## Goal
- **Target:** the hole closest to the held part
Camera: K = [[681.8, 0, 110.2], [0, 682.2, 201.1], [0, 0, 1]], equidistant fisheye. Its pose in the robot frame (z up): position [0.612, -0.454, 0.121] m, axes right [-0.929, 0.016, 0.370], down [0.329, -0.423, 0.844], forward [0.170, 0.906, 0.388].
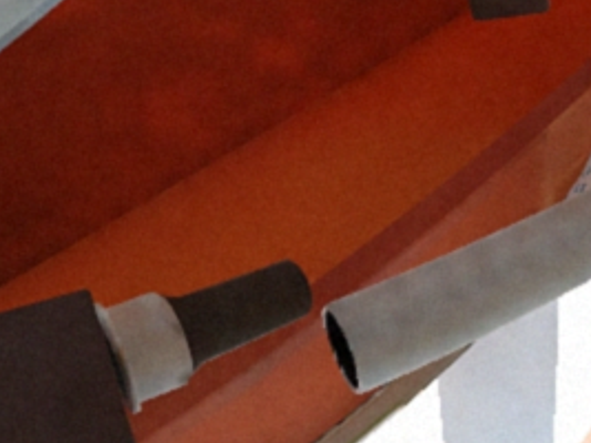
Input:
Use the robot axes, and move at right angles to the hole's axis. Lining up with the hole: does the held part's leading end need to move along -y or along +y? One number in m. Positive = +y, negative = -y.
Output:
0.0031
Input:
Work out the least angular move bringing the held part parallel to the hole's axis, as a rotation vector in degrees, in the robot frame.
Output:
[-1, -7, 12]
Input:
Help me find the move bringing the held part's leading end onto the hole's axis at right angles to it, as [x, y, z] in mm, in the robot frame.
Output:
[0.9, 3.1, 16.6]
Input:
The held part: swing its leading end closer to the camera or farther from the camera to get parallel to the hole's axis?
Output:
Closer
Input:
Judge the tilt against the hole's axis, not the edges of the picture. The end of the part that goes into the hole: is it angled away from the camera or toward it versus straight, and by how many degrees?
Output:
Away from the camera, 14°
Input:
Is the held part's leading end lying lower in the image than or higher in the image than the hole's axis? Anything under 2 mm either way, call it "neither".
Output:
Higher
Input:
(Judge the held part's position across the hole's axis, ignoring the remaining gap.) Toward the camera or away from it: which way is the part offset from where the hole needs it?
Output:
Toward
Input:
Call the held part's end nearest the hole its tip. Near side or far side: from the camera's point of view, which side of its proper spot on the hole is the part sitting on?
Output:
Near side
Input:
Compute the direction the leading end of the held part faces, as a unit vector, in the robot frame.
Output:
[-0.93, 0.32, 0.16]
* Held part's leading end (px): x=298, y=286
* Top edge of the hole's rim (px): x=326, y=310
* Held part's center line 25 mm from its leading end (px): x=129, y=353
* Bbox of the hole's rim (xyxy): [324, 311, 358, 388]
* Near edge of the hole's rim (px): x=350, y=348
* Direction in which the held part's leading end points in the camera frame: [0.93, -0.31, 0.19]
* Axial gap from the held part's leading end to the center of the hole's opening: 0.0048 m
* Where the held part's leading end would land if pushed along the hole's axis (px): x=330, y=273
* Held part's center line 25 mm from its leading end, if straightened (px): x=127, y=351
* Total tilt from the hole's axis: 14°
